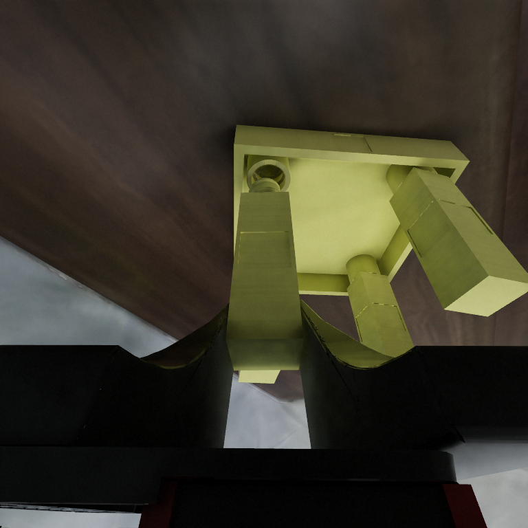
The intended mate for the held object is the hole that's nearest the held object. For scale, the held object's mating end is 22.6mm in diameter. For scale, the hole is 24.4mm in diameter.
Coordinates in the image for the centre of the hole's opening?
(268, 180)
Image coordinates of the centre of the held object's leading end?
(265, 189)
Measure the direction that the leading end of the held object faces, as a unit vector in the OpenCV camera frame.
[0.00, -0.74, 0.68]
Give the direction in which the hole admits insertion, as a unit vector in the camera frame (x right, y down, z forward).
[-0.01, -0.75, 0.67]
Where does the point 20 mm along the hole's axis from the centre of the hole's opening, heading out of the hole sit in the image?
(269, 196)
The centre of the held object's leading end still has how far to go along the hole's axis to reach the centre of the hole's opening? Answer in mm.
7.8 mm
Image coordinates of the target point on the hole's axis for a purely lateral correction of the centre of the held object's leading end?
(268, 186)
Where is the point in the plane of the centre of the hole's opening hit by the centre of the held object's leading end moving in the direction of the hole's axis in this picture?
(265, 183)
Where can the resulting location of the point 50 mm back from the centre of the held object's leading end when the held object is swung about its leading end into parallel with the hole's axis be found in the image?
(266, 237)
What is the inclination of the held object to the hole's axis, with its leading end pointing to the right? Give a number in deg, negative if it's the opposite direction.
1
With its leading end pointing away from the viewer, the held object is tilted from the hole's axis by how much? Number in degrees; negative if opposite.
1
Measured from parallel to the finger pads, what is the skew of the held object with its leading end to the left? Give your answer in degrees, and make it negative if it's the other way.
0
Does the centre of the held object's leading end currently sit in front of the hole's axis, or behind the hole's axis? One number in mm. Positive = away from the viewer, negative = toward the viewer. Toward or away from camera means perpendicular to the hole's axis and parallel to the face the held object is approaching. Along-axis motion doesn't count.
2.7
